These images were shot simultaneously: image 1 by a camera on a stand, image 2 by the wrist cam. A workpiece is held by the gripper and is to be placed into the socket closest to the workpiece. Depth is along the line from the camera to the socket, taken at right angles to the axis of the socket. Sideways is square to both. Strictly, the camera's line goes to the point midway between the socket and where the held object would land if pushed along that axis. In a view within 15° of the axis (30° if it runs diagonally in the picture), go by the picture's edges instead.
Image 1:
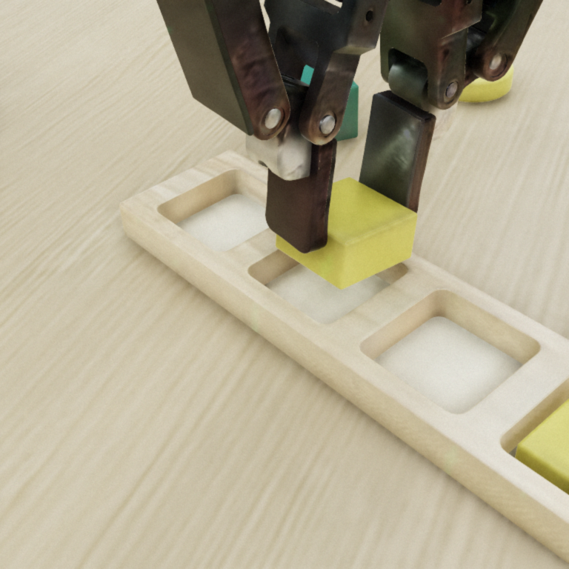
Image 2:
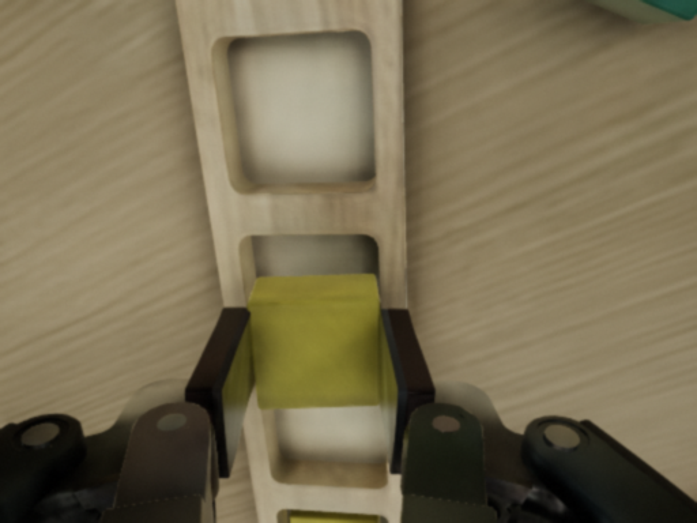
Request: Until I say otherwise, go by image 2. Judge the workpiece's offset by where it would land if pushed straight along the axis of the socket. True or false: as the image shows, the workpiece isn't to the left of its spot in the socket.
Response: True

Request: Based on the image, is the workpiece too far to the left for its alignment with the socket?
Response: No

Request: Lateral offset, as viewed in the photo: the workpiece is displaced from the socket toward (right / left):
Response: Right

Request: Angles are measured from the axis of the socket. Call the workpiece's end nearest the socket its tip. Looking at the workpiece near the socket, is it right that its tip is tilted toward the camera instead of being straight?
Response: No

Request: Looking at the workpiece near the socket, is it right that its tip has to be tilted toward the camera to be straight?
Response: Yes

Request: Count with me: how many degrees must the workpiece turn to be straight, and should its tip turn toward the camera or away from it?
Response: 4 degrees, toward the camera.

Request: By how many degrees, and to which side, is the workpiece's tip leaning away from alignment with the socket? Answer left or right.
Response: 7 degrees, left

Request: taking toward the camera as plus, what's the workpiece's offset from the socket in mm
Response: -2.8 mm

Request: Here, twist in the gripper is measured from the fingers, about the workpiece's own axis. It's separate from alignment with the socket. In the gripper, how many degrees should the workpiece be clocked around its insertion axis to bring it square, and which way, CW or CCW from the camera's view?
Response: 3° CW

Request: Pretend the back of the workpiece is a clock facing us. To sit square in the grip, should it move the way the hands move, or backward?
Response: It should move the way the hands move, 3°.

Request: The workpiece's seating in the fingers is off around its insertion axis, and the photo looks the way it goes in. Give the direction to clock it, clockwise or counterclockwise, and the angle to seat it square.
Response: clockwise, 3°
